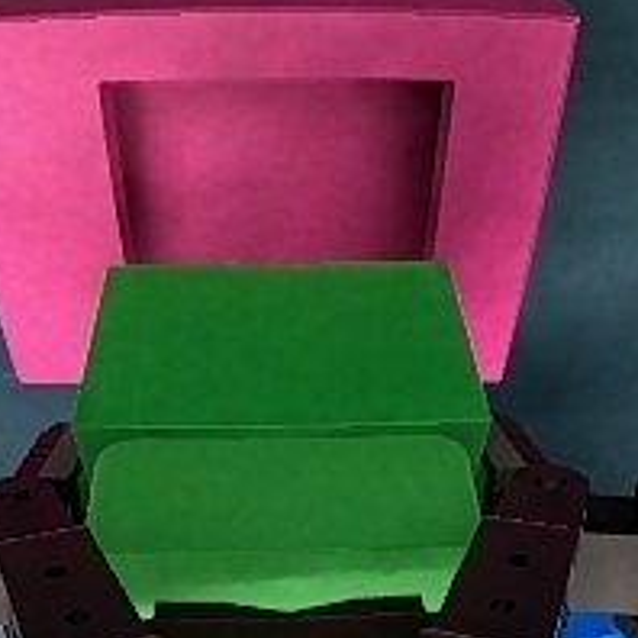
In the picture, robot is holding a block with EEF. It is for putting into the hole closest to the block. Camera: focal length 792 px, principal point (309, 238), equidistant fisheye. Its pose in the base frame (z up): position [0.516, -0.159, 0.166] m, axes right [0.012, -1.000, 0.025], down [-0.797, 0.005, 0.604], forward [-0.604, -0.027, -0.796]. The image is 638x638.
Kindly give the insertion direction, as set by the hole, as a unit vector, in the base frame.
[0.00, 0.00, -1.00]

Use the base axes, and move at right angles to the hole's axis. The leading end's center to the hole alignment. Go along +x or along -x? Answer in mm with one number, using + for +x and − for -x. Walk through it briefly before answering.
Move right ≈ -0.6 mm, along [-0.02, -1.00, 0.00]
Move to the far side ≈ -21.7 mm, along [-1.00, 0.02, 0.00]
x: -0.6 × -0.02 + -21.7 × -1.0 = 21.7 mm
=> 21.7

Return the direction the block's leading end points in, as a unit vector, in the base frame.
[0.00, 0.02, -1.00]

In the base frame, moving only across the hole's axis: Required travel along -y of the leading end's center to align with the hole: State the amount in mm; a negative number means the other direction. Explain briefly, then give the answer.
Move right ≈ -0.6 mm, along [-0.02, -1.00, 0.00]
Move to the far side ≈ -21.7 mm, along [-1.00, 0.02, 0.00]
y: -0.6 × -1.0 + -21.7 × 0.02 = 0.2 mm
=> -0.2

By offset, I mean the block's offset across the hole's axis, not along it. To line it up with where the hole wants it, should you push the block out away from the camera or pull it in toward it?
Pull in

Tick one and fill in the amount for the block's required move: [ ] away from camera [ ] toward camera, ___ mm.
Toward camera, 21.7 mm
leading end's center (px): (279, 380)
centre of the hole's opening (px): (277, 224)
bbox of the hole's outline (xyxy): [97, 79, 455, 339]
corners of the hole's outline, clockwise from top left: (97, 81), (455, 79), (421, 338), (137, 339)
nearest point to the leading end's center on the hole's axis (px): (276, 301)
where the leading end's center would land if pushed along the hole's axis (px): (279, 302)
